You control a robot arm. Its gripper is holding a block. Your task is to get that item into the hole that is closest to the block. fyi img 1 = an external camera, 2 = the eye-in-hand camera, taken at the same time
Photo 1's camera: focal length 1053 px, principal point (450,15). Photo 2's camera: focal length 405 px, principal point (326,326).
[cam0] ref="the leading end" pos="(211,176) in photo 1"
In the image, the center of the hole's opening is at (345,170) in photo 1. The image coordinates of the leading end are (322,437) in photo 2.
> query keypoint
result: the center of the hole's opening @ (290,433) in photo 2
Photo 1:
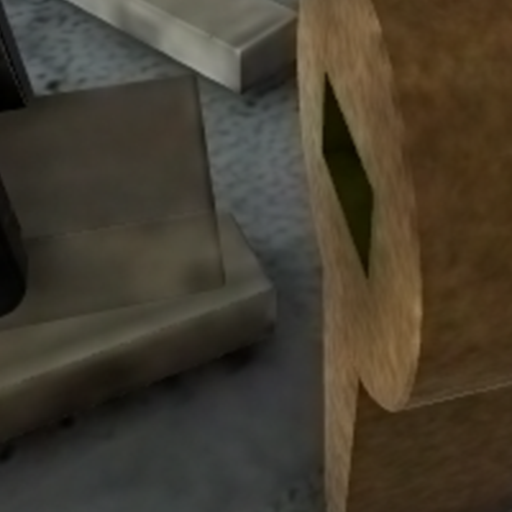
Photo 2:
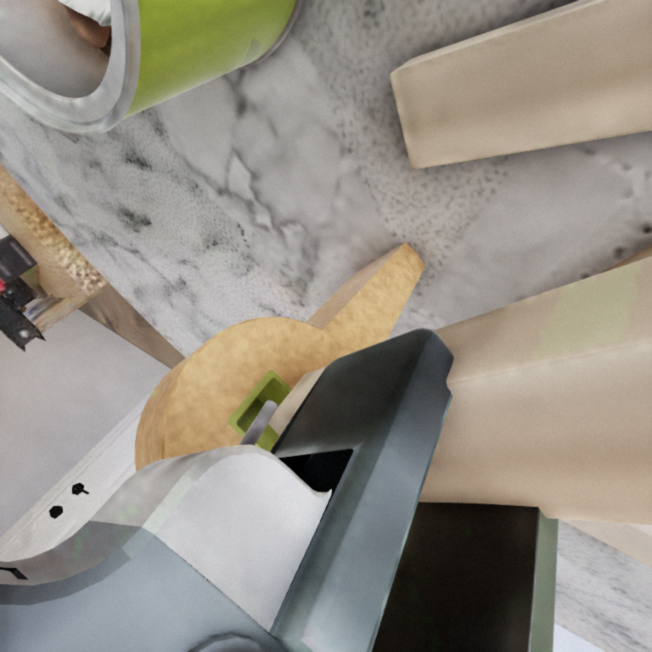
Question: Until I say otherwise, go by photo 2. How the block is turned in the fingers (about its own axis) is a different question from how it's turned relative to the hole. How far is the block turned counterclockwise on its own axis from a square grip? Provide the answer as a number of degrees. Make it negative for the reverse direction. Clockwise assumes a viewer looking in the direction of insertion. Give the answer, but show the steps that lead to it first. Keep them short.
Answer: Across its leading end, its midline runs from (285,395) to (357,476)
Square in the fingers, that would run from (284,397) to (358,475)
So it's rolled about 2° clockwise
Answer: -2

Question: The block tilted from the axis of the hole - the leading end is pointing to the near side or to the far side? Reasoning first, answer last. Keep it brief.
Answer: If it were straight, the block would be seen about 33° from end-on
It's seen about 37° from end-on
Its back end leans 37 - 33 = 4° to the far side, so its leading end points to the near side
Answer: near side

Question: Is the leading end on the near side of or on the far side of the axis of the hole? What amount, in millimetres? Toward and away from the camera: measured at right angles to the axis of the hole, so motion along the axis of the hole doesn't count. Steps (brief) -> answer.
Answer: Photo 2: leading end at (322,437), hole at (290,433)
Photo 1: leading end at (211,176), hole at (345,170)
Let g be the gap along the axis, d the offset away from photo 2's camera, and s the offset downward in photo 2
s ≈ 1.9 mm
In photo 2 it looks 6.6 mm out along the axis: 0.48 g + 0.88 d - 0.02 s = 6.6
In photo 1 it looks 16.9 mm out along the axis: 0.98 g + 0.2 d + 0.01 s = 16.9
Solving: g = 17.7 mm, d = -2.1 mm
Answer: 2.1 mm to the near side

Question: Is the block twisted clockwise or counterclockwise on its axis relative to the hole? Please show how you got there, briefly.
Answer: Across its leading end, its midline runs from (285,395) to (357,476)
Matched to the hole, that would run from (283,398) to (358,474)
So it's rolled about 3° clockwise
Answer: clockwise

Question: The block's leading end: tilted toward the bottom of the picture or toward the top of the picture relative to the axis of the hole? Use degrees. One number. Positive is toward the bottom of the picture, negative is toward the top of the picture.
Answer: 1
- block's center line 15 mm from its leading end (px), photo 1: (87,196)
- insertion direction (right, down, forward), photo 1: [0.94, -0.11, 0.32]
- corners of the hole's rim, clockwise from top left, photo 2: (273,376), (339,441), (309,492), (234,423)
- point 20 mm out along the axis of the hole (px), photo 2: (335,426)
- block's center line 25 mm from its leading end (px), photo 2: (411,426)
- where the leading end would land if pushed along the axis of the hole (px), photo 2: (284,441)
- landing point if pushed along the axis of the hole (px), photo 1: (346,155)
